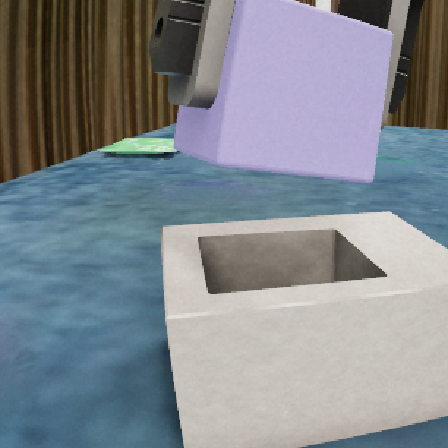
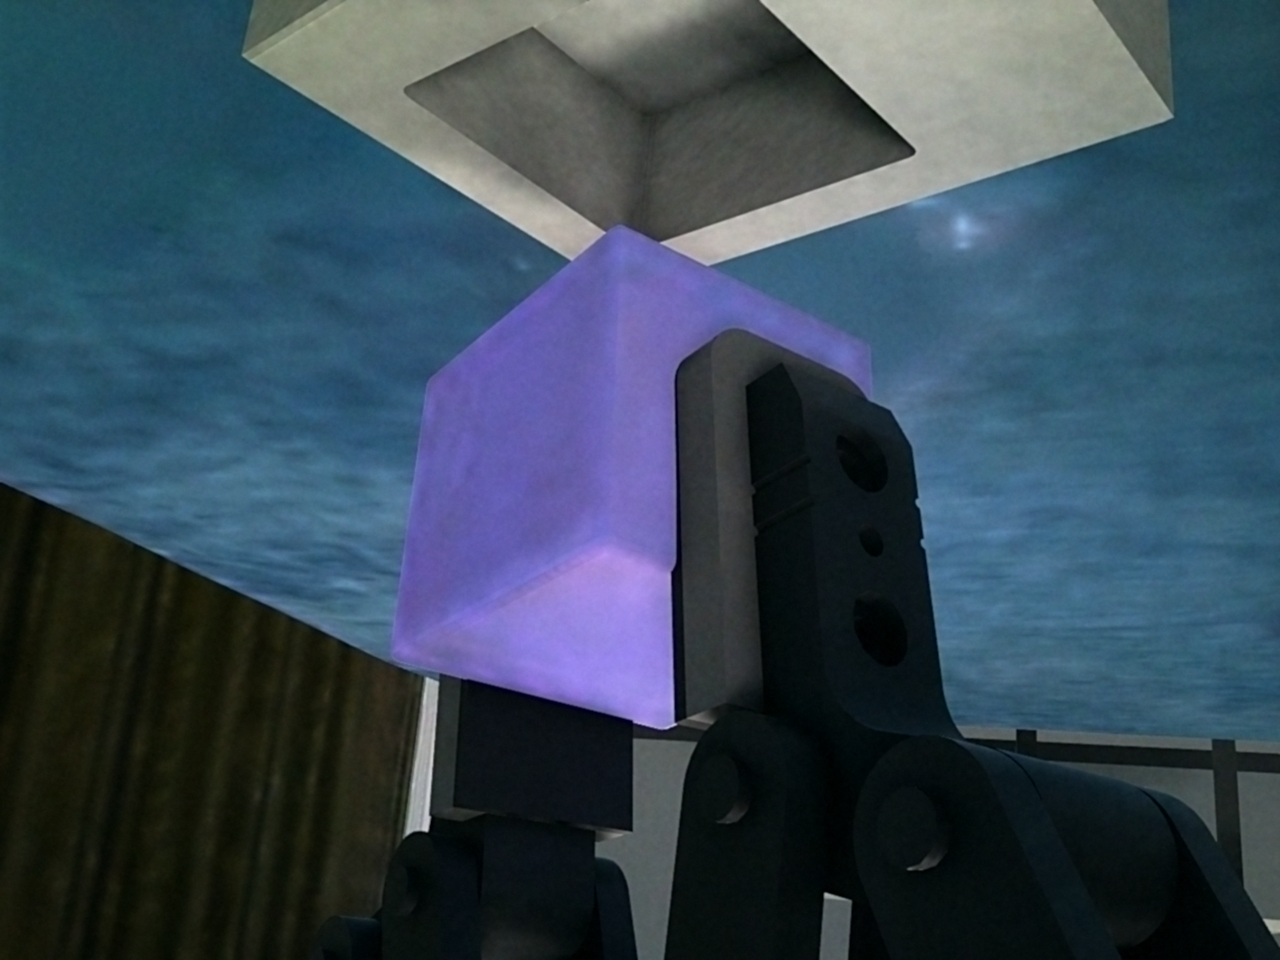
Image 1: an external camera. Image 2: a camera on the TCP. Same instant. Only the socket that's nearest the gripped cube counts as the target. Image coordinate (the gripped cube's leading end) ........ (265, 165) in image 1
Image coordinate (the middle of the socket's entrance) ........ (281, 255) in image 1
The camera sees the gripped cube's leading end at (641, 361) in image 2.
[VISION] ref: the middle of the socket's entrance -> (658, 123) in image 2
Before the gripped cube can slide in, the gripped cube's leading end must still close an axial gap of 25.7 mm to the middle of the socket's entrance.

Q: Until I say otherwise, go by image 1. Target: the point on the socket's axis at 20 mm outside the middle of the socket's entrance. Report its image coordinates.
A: (282, 181)

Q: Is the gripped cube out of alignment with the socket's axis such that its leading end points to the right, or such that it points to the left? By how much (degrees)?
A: 9 degrees left

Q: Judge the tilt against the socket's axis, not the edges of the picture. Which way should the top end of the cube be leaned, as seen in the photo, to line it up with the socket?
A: Left

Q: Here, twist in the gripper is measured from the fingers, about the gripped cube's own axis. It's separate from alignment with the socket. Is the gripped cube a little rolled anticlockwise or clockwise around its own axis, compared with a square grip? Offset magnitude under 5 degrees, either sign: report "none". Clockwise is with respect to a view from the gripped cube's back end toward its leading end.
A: none

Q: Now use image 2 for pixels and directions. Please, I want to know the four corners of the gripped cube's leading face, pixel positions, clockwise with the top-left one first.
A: (423, 381), (610, 210), (873, 341), (665, 472)

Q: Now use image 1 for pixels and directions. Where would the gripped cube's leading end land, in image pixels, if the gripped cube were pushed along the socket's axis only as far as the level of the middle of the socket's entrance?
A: (266, 266)

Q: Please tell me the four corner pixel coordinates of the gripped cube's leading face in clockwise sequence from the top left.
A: (169, 149), (299, 164), (374, 184), (217, 166)

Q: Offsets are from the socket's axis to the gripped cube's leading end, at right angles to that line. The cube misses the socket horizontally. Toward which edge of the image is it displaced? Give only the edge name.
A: left

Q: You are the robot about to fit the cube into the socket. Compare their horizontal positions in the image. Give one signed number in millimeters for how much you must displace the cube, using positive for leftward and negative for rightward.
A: -4 mm

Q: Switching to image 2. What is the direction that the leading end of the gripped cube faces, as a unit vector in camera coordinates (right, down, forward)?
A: [0.01, -0.88, 0.48]

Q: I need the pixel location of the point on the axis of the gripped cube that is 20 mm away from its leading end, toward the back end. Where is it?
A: (639, 517)

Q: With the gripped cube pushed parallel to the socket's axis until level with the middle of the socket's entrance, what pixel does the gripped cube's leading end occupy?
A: (660, 168)

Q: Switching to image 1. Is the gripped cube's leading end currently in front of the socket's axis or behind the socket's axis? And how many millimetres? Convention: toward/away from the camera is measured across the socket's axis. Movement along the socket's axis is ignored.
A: 8 mm in front

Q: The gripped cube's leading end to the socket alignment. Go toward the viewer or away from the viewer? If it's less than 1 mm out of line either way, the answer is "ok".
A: Away

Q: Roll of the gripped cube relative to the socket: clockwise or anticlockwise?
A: Anticlockwise

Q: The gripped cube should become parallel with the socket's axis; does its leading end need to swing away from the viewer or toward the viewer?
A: Away

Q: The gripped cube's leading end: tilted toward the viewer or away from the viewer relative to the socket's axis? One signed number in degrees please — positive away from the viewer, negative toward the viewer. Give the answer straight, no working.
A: -7

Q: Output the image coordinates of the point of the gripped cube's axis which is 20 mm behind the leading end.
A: (279, 81)

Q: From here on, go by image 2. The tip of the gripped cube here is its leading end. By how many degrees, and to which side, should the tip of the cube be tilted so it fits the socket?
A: 4° to the right

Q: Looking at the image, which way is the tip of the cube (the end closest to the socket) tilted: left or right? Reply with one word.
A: left
